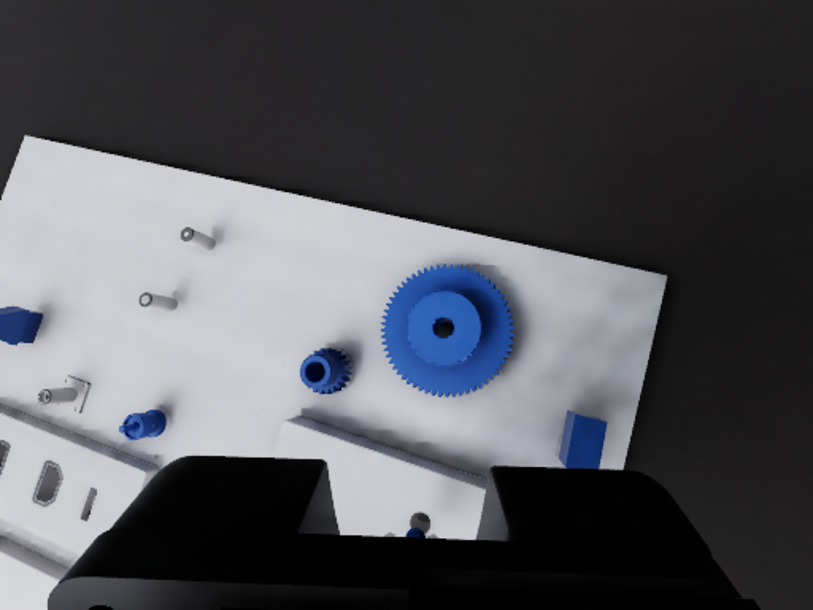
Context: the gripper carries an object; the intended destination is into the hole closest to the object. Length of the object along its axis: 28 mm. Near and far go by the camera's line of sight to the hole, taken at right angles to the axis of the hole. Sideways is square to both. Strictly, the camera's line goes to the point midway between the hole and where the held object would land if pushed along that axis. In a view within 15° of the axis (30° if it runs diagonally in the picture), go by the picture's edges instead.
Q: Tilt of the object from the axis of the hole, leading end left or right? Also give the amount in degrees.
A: Unclear from this view: somewhere between 32° left and 18° right. A closer look or another angle would help.
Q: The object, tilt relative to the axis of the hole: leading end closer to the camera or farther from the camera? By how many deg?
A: Hard to tell from this view: somewhere between 3° closer and 47° farther. I'd look again from closer, or from another side.
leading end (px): [415, 538]
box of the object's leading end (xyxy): [405, 527, 425, 549]
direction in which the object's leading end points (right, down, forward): [0.08, 0.24, 0.97]
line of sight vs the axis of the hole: 21°
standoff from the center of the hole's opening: 0.0159 m
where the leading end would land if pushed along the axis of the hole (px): [421, 523]
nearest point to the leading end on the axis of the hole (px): [414, 538]
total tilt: 9°
